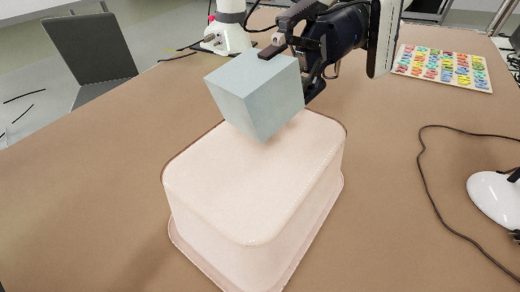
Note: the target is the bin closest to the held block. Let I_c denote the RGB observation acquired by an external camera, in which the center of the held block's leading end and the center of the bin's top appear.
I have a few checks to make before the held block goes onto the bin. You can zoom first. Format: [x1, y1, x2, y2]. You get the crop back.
[90, 10, 360, 280]
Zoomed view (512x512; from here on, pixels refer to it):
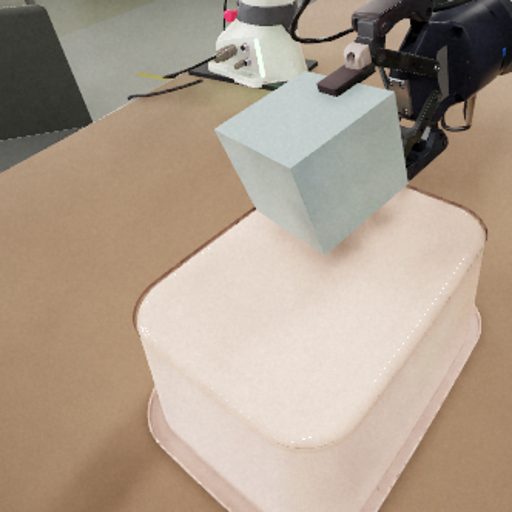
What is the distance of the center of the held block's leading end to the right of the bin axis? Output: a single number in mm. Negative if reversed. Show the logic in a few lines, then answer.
Lower end at (329, 198), bin at (324, 263)
Gap along the axis ≈ 42.1 mm
Pushed straight on, it lands at (330, 237)
Its miss has a component of 5.5 px to the right
Scale that way ≈ 1.18 px/mm
Offset = 5.5 / 1.18 = 4.7 mm
Answer: 4.7
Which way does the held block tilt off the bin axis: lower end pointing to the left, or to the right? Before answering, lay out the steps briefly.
Lower end at (329, 198)
50 mm back along its center line: (311, 146)
If it were straight, that would be at (329, 142)
The difference has a component of 17.5 px to the left
At about 1.38 px/mm, that's 17.5 / 1.38 = 12.7 mm
Its top leans asin(12.7 / 50) = 15° that way, so its lower end points to the right
Answer: Right
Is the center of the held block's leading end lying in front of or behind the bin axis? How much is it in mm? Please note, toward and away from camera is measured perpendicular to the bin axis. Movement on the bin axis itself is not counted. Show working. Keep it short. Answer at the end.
Lower end at (329, 198), bin at (324, 263)
Gap along the axis ≈ 42.1 mm
Pushed straight on, it lands at (330, 237)
Its miss has a component of 25.8 px away from the viewer
Scale that way ≈ 0.81 px/mm
Offset = 25.8 / 0.81 = 31.9 mm
Answer: 31.9 mm behind
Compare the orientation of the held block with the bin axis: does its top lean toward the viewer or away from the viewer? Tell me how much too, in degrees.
4° toward
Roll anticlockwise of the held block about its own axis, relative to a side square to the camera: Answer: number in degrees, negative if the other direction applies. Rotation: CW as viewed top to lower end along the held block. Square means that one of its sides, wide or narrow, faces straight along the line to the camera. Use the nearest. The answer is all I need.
30
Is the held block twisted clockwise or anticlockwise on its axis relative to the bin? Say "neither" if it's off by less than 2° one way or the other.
Clockwise
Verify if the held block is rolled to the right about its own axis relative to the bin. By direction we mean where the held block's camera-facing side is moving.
No
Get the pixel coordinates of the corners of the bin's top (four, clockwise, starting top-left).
(144, 309), (330, 167), (475, 224), (314, 435)
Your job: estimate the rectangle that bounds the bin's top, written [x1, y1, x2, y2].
[144, 167, 475, 435]
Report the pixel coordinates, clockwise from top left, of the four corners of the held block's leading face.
(257, 210), (333, 151), (408, 184), (325, 257)
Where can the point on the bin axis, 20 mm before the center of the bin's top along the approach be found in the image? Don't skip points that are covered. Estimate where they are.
(324, 245)
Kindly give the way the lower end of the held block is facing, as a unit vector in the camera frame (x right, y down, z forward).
[0.27, 0.64, 0.72]
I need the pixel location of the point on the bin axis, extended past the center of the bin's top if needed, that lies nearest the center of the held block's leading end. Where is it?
(324, 223)
